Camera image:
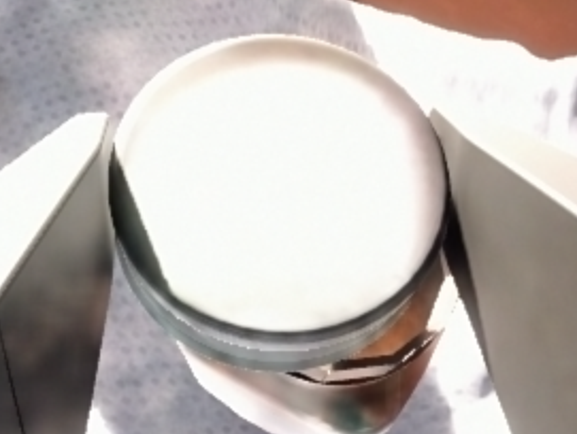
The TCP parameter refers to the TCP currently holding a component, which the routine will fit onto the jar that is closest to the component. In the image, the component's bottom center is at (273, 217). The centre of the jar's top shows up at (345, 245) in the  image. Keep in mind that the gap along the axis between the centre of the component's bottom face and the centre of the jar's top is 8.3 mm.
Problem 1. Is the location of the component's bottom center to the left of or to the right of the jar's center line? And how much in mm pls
10.5 mm left
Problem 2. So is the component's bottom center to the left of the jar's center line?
Yes
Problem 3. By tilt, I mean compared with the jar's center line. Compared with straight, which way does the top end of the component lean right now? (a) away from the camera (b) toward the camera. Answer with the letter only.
a
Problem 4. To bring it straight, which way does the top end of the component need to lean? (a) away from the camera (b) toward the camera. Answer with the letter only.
b
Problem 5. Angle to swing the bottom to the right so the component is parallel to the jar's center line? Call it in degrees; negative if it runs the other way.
0
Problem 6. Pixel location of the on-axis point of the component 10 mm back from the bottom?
(280, 183)
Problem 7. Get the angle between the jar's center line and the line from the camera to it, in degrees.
20
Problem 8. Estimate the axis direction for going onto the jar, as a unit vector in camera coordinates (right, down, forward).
[0.02, 0.40, 0.92]
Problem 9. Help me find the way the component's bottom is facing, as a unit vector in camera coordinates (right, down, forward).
[-0.01, 0.47, 0.88]
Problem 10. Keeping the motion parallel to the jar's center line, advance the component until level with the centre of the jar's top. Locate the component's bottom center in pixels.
(270, 237)
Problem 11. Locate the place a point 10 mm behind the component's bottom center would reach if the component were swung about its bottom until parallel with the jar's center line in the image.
(278, 189)
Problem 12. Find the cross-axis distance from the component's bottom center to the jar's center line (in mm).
10.7
